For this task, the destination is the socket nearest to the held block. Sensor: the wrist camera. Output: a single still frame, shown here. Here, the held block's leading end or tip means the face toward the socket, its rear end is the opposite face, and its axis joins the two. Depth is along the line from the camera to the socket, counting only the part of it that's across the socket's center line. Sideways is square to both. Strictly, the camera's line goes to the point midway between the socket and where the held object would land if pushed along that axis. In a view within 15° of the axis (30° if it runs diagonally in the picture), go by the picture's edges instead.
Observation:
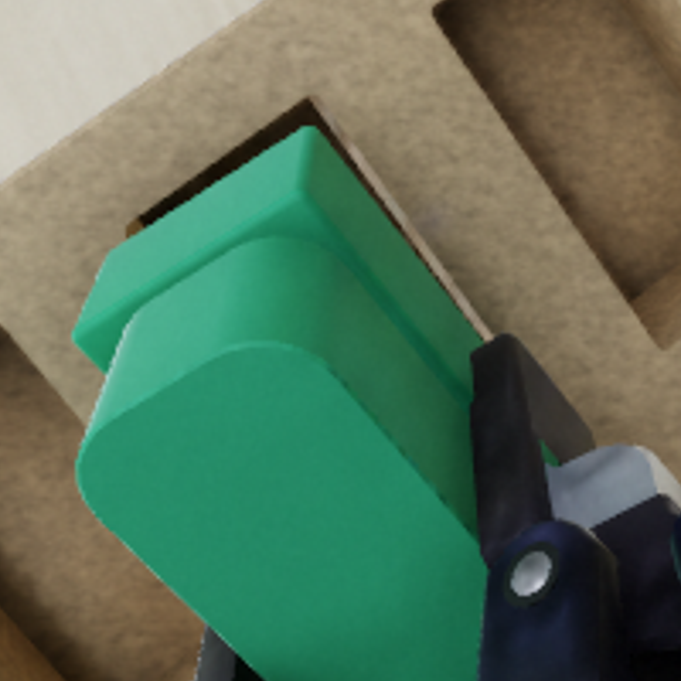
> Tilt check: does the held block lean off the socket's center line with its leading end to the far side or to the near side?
near side
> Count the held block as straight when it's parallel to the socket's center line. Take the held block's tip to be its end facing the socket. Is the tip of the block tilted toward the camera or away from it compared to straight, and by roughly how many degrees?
Toward the camera, 13°
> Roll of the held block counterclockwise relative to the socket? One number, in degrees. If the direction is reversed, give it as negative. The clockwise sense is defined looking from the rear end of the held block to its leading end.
+1
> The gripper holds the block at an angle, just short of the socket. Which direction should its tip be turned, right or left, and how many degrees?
Left, 17 degrees
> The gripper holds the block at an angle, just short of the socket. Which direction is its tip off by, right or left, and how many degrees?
Right, 17 degrees
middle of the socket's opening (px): (353, 337)
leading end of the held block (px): (356, 367)
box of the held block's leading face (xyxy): [101, 120, 582, 572]
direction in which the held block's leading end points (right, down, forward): [-0.08, -0.40, 0.91]
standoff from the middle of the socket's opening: 15 mm
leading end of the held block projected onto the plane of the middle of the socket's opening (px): (341, 339)
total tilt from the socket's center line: 21°
